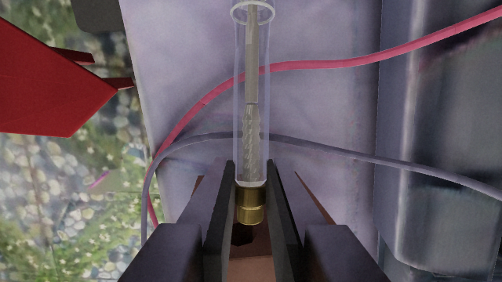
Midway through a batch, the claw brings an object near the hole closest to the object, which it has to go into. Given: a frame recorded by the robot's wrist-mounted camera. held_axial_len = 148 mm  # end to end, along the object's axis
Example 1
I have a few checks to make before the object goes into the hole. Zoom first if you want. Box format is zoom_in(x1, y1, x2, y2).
zoom_in(140, 42, 380, 282)
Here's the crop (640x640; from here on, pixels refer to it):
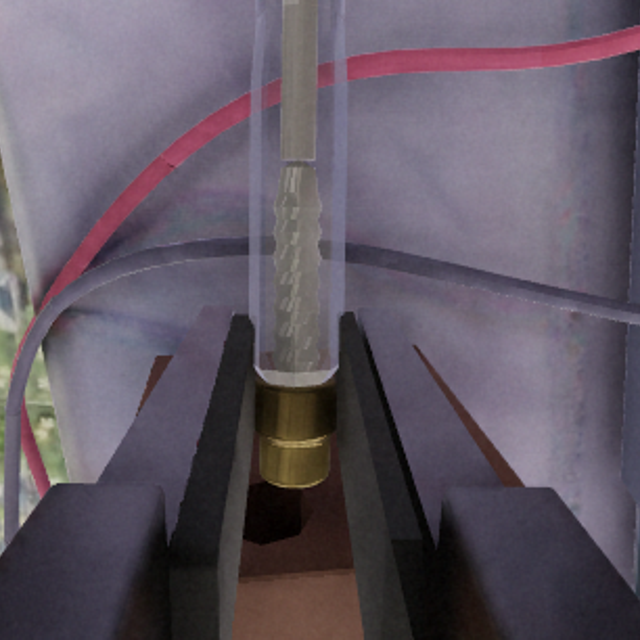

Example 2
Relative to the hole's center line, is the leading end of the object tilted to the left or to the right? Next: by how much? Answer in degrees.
left, 1°

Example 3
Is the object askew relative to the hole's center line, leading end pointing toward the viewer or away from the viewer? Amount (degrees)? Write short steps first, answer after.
If it were straight, the object would be seen about 55° from end-on
It's seen about 65° from end-on
Its back end leans 65 - 55 = 10° away from the viewer, so its leading end points toward the viewer
Answer: toward, 10°

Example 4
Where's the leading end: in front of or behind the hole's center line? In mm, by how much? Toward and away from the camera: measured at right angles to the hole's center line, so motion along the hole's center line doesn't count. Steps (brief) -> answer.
Leading end at x=294, y=477, hole at x=266, y=510
Gap along the axis ≈ 8.6 mm
Pushed straight in, it lands at x=294, y=533
Its miss has a component of 23.8 px toward the viewer
Scale that way ≈ 4.98 px/mm
Offset = 23.8 / 4.98 = 4.8 mm
Answer: in front, 4.8 mm

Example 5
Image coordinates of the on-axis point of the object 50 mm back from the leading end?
x=298, y=88

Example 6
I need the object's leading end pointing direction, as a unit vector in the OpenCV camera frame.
[-0.01, 1.00, 0.07]

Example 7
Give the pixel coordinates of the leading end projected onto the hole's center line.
x=264, y=456
